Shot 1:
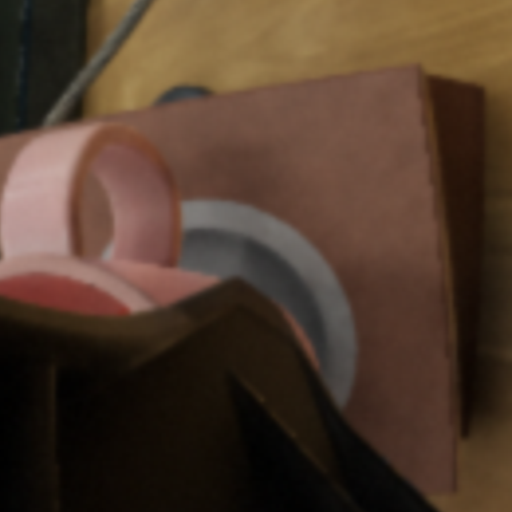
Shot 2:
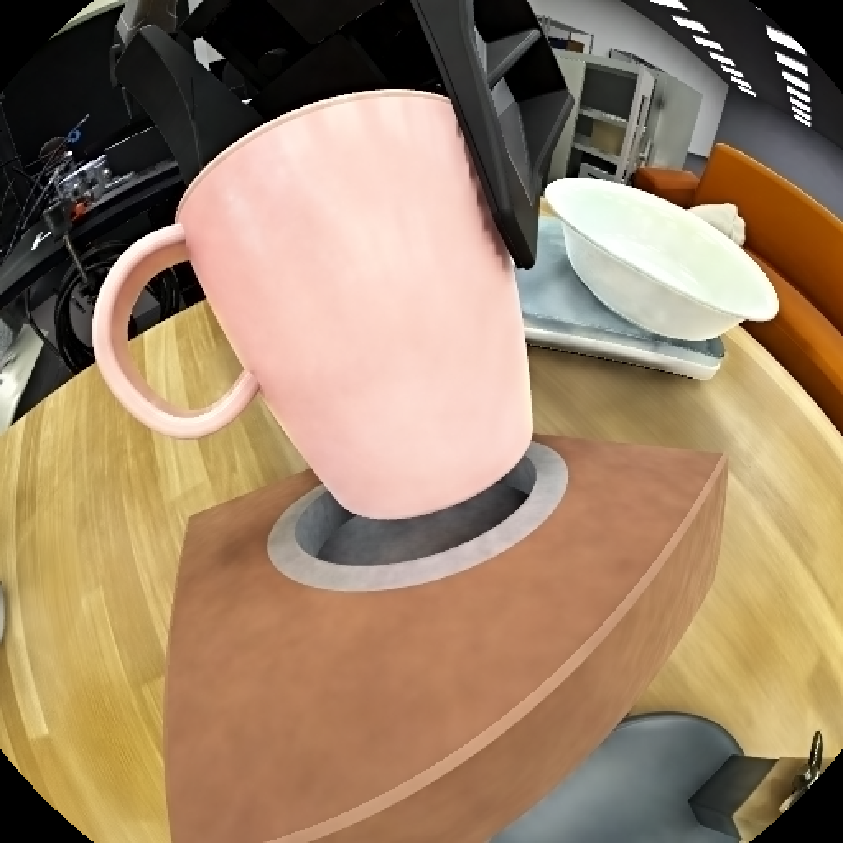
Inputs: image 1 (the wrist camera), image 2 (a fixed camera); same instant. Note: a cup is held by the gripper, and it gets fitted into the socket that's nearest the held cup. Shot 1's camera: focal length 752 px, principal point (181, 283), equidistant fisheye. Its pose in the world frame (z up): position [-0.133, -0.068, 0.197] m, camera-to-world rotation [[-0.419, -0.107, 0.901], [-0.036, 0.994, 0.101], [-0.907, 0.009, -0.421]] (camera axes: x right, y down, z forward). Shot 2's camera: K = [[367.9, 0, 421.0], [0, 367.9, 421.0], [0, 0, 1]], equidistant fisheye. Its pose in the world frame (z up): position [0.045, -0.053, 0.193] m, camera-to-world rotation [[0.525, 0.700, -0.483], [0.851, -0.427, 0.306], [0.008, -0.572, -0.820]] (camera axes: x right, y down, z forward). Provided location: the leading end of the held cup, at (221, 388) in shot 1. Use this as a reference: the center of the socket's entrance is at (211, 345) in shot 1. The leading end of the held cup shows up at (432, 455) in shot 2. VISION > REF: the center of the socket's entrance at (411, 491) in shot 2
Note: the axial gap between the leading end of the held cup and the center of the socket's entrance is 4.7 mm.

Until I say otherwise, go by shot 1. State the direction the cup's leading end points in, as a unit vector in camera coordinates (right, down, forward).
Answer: [0.45, -0.06, 0.89]

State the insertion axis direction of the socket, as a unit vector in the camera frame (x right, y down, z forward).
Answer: [0.36, -0.20, 0.91]

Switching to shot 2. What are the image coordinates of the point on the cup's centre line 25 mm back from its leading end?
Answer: (392, 354)

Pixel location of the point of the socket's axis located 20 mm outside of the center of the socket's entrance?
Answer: (386, 403)

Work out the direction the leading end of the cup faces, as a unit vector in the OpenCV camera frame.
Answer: [0.34, 0.88, 0.35]

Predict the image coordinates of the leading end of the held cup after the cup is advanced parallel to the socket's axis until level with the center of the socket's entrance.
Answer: (436, 473)

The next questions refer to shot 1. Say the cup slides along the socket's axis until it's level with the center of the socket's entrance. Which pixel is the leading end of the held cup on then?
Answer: (228, 381)

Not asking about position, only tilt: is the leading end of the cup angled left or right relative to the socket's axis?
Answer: right

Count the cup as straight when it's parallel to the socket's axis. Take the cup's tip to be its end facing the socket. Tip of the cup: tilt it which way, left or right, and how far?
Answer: 6° to the left

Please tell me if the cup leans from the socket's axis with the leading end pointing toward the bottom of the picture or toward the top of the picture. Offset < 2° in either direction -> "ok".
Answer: down

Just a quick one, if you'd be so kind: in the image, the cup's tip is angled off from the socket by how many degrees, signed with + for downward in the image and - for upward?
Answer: +8°

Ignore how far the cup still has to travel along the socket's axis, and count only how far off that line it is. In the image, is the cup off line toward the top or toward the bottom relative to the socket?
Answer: Toward the bottom

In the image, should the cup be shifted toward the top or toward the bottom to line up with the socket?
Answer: Toward the top

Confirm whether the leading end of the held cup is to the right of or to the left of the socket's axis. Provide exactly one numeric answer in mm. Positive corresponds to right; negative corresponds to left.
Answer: 4.2
